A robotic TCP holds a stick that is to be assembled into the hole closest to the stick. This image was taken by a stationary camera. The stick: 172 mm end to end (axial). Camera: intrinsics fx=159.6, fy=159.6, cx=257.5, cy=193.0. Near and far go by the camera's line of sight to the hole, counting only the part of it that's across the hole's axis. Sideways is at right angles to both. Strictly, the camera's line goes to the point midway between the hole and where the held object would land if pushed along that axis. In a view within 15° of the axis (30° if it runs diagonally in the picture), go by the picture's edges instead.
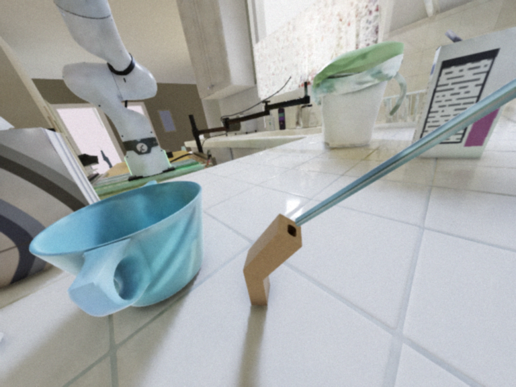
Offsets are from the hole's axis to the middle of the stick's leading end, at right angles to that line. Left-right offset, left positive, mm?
1 mm
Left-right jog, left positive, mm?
-1 mm
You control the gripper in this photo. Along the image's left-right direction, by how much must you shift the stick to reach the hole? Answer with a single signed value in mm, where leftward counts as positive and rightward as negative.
-1 mm
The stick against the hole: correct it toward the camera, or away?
away
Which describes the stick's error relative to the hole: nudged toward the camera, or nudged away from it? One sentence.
It's nudged toward the camera.
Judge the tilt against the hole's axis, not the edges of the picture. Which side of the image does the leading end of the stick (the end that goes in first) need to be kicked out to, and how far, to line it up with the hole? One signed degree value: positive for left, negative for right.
-11.7°
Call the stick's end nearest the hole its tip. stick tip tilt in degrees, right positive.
-11.7
